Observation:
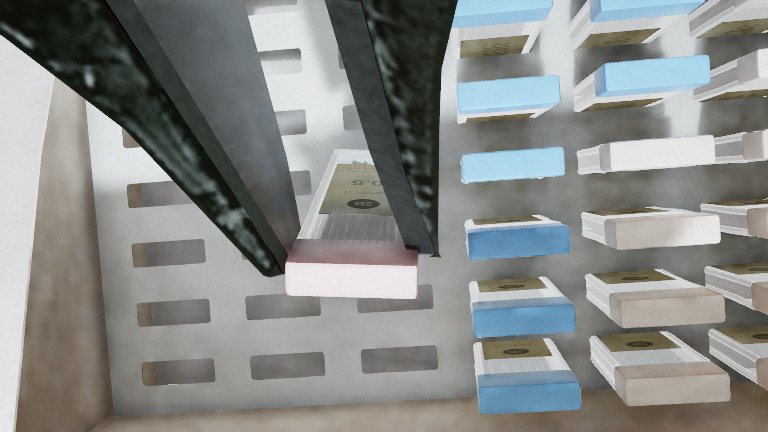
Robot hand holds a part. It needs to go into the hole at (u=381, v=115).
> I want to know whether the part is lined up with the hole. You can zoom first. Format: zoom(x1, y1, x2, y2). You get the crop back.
zoom(250, 40, 470, 260)
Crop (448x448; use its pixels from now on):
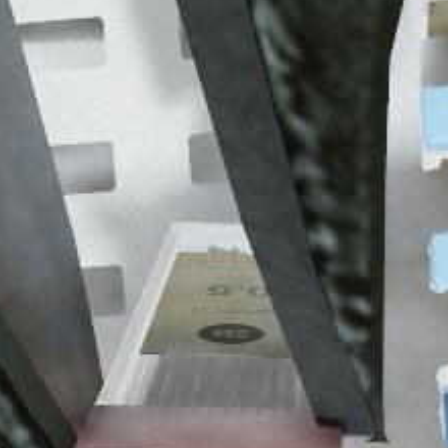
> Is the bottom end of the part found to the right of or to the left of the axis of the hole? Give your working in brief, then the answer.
Leading end at (254, 246), hole at (266, 153)
Gap along the axis ≈ 7.0 mm
Pushed straight in, it lands at (260, 248)
Its miss has a component of 6.9 px to the left
Scale that way ≈ 8.88 px/mm
Offset = 6.9 / 8.88 = 0.8 mm
Answer: left
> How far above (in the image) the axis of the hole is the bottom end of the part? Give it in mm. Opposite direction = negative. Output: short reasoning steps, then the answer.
Leading end at (254, 246), hole at (266, 153)
Gap along the axis ≈ 7.0 mm
Pushed straight in, it lands at (260, 248)
Its miss has a component of 95.6 px toward the bottom of the picture
Scale that way ≈ 8.93 px/mm
Offset = 95.6 / 8.93 = 10.7 mm
Answer: -10.7
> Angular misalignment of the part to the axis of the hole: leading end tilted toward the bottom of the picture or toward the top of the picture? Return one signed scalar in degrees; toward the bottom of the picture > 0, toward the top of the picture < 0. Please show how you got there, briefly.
Leading end at (254, 246)
50 mm back along its center line: (226, 386)
If it were straight, that would be at (195, 227)
The difference has a component of 158.5 px toward the bottom of the picture
At about 12.55 px/mm, that's 158.5 / 12.55 = 12.6 mm
Its back end leans asin(12.6 / 50) = 15° that way, so its leading end points toward the top of the picture
Answer: -15
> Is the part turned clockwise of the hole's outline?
Yes.
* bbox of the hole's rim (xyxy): [186, 120, 347, 185]
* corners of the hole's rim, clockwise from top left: (186, 133), (343, 120), (347, 173), (190, 185)
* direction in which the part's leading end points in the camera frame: [0.03, -0.29, 0.96]
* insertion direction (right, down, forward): [0.08, -0.03, 1.00]
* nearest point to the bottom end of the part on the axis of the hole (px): (261, 147)
